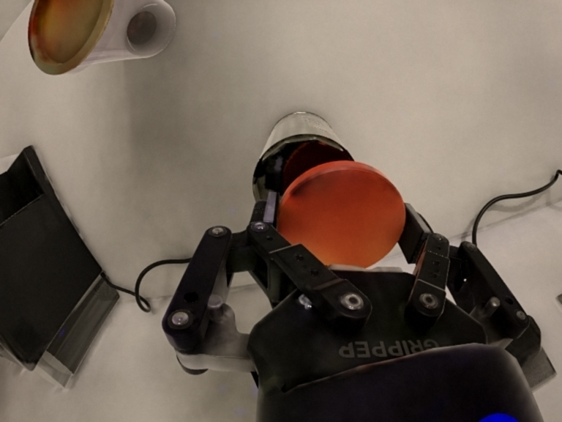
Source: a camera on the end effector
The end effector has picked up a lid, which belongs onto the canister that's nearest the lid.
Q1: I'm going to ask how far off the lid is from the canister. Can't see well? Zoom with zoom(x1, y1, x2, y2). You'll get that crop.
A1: zoom(200, 40, 510, 350)
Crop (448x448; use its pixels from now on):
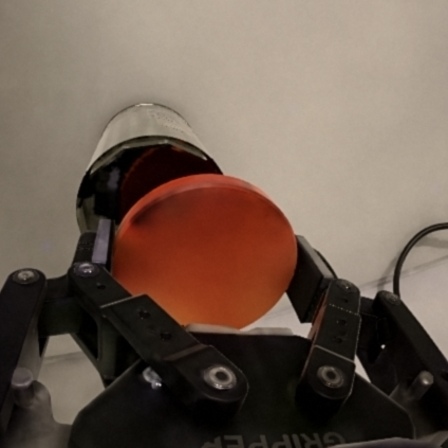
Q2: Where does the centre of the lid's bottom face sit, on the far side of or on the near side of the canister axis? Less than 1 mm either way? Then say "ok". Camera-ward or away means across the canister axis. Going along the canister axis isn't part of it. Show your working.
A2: Leading end at [202, 259], canister at [155, 220]
Gap along the axis ≈ 16.2 mm
Pushed straight on, it lands at [197, 241]
Its miss has a component of 28.6 px to the far side
Scale that way ≈ 2.02 px/mm
Offset = 28.6 / 2.02 = 14.2 mm
=> far side
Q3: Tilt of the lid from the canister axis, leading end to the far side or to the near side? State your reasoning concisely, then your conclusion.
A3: Leading end at [202, 259]
10 mm back along its center line: [206, 273]
If it were straight, that would be at [206, 271]
The difference has a component of 1.8 px to the far side
At about 2.12 px/mm, that's 1.8 / 2.12 = 0.8 mm
Its tail end leans asin(0.8 / 10) = 5° that way, so its leading end points to the near side
=> near side
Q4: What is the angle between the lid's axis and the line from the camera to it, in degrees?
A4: 36°
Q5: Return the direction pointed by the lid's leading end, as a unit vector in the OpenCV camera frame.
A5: [0.05, -0.55, 0.84]
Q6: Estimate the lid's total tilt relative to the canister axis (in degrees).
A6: 5°
